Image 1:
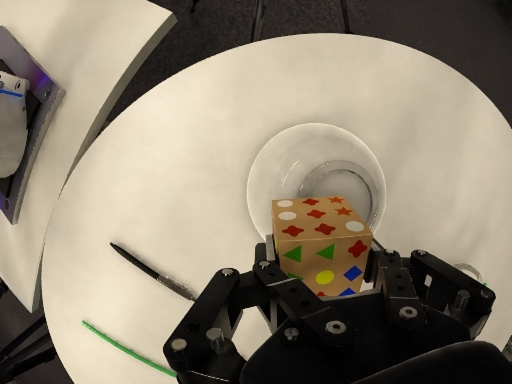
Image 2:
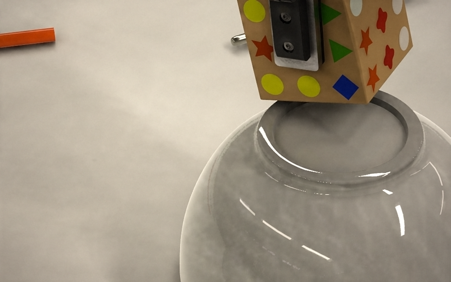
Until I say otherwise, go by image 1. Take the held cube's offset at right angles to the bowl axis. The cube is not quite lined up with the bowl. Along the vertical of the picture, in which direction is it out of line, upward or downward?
Downward
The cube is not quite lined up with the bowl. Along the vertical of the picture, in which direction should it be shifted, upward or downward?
Upward
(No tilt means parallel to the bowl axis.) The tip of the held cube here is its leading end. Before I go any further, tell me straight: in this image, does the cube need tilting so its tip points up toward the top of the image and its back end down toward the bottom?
No
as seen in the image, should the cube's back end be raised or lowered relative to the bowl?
it should be raised.
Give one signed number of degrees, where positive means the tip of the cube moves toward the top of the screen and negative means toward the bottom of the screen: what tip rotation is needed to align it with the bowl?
-14.6
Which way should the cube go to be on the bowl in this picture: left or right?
right
